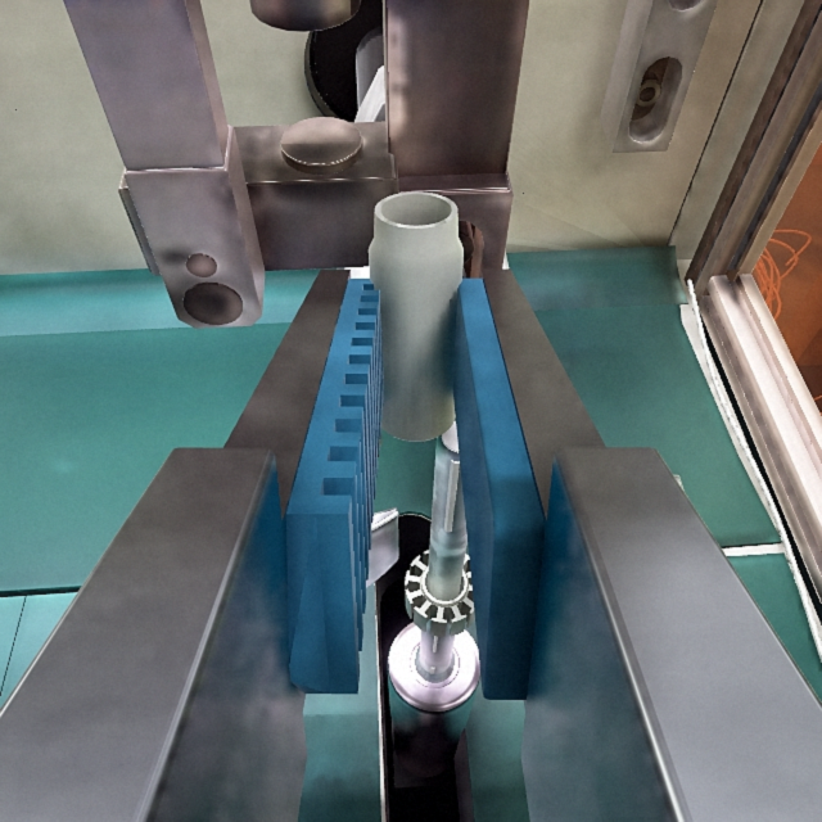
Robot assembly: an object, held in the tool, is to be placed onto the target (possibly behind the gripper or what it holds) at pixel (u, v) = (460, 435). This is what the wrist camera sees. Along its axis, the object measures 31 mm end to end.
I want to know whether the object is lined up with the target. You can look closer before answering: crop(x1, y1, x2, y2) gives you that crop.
crop(220, 170, 630, 580)
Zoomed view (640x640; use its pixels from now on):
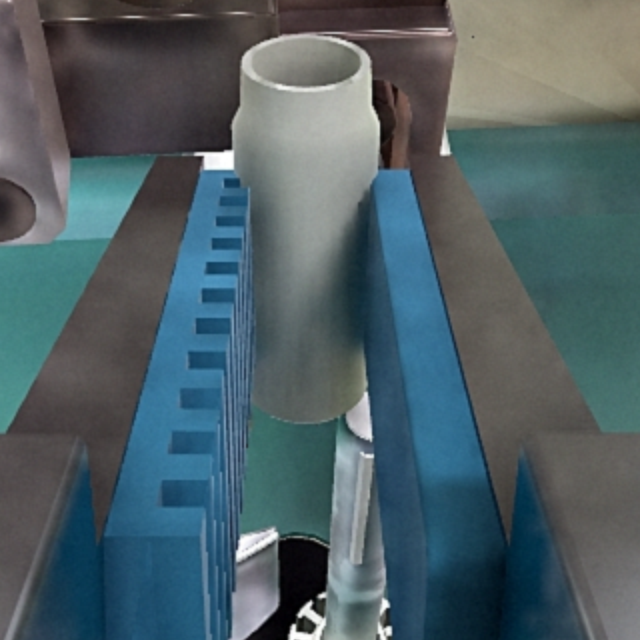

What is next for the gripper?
Tilt the object's rear end 14° closer to the camera, pivoting on its bottom. Shift the object 7 mm right and 5 mm farther from the camera. Then guide it straight on.

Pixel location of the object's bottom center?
(305, 384)

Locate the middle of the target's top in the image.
(375, 414)

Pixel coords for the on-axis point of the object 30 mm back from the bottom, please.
(305, 68)

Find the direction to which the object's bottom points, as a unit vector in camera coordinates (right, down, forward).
[0.00, 0.76, 0.65]

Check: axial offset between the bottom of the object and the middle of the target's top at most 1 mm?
no

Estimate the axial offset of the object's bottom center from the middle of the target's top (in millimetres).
12 mm

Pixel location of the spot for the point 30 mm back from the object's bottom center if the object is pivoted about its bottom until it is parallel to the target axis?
(310, 127)
